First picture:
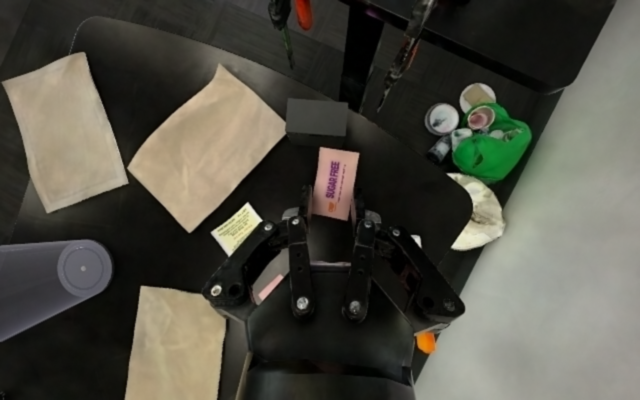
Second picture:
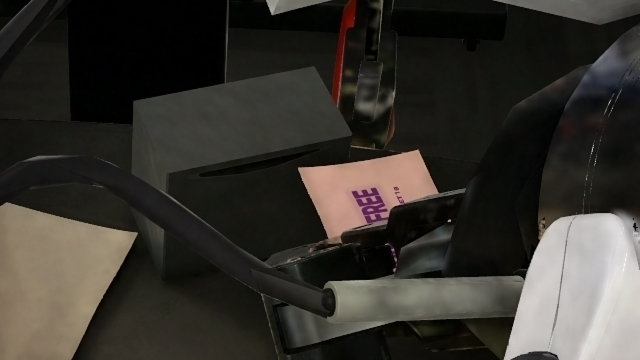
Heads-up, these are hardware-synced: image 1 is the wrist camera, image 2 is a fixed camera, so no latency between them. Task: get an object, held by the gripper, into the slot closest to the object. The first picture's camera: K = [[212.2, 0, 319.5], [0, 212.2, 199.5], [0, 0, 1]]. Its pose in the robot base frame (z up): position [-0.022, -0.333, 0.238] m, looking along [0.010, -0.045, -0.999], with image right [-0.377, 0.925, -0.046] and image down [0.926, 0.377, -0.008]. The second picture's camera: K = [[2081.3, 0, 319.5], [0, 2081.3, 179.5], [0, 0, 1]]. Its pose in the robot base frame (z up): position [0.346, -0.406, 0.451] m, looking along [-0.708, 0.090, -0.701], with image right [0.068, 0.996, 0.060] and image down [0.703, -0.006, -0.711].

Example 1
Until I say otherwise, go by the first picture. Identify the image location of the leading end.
(339, 149)
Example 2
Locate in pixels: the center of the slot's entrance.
(314, 135)
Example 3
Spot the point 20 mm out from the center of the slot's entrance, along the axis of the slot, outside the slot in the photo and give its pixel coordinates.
(313, 156)
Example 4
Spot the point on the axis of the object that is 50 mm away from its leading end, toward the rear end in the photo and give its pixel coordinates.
(330, 204)
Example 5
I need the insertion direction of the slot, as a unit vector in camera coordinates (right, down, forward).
[0.09, -1.00, 0.00]
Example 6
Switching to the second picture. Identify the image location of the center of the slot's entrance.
(259, 165)
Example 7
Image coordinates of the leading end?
(358, 160)
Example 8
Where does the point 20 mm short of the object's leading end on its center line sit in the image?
(380, 210)
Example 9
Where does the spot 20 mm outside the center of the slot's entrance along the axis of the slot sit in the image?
(284, 213)
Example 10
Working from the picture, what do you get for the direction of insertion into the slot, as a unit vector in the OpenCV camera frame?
[-0.36, -0.67, 0.65]
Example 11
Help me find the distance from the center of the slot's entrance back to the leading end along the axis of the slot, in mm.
13.6 mm
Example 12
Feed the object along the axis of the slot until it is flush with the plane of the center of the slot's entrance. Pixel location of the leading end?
(340, 128)
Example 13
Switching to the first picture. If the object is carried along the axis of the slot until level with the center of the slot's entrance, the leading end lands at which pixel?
(340, 134)
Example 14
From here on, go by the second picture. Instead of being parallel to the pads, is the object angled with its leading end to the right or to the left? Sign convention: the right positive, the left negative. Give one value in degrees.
7
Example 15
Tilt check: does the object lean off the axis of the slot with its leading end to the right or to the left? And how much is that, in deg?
Right, 4°
